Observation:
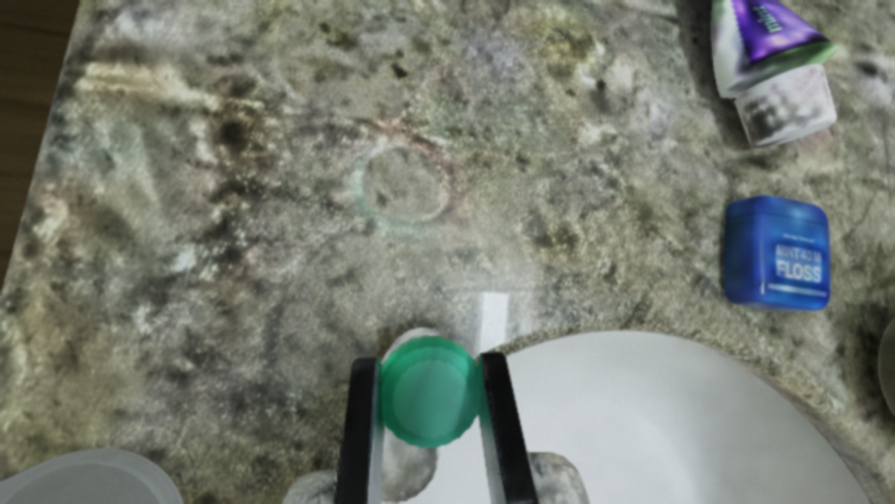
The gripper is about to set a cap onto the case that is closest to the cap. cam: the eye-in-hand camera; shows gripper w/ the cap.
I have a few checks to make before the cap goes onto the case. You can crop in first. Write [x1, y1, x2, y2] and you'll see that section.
[380, 300, 540, 460]
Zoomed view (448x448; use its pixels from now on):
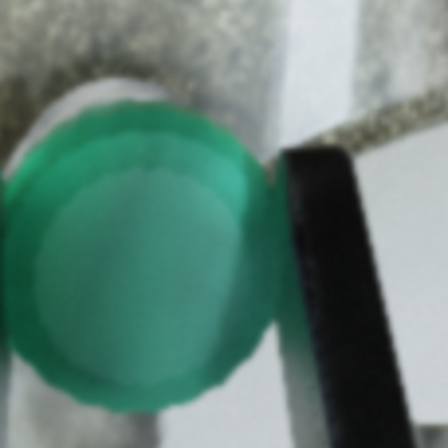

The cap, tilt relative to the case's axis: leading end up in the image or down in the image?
Up
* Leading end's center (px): [137, 240]
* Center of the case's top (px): [123, 194]
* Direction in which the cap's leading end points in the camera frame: [-0.10, 0.02, 0.99]

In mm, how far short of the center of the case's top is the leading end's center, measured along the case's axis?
Can't tell exactly when looking along the axis: roughly 23 to 38 mm. A side view would help.
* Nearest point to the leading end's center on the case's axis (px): [138, 238]
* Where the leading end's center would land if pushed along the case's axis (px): [123, 195]
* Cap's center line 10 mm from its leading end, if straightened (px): [145, 264]
